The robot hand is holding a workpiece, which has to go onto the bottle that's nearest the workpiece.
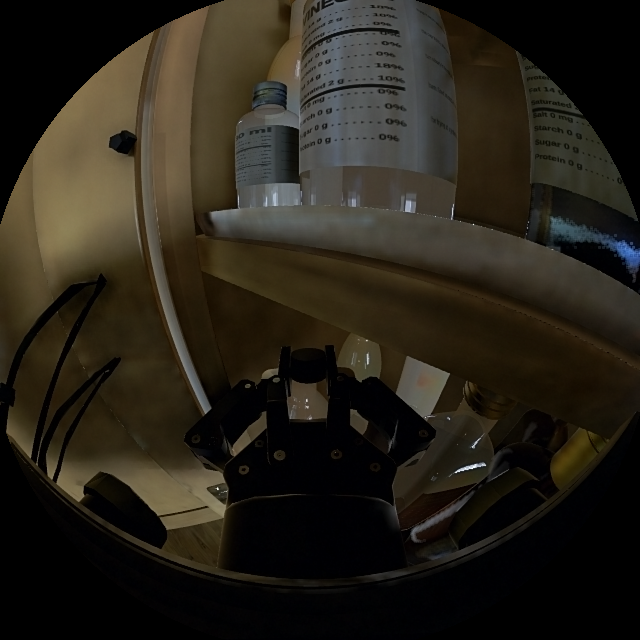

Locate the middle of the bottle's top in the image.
[301, 379]
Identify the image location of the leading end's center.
[308, 375]
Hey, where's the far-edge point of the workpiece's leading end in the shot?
[308, 367]
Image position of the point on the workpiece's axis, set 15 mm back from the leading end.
[308, 358]
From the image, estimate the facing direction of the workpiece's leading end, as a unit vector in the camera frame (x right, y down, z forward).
[0.02, 0.97, 0.23]
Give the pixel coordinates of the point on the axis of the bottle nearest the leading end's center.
[301, 375]
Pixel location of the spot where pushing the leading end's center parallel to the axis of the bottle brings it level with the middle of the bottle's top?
[308, 379]
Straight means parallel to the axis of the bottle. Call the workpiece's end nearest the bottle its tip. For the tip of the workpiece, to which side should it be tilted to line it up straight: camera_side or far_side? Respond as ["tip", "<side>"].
["tip", "far_side"]
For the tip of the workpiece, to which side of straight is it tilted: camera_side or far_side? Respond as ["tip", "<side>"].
["tip", "camera_side"]
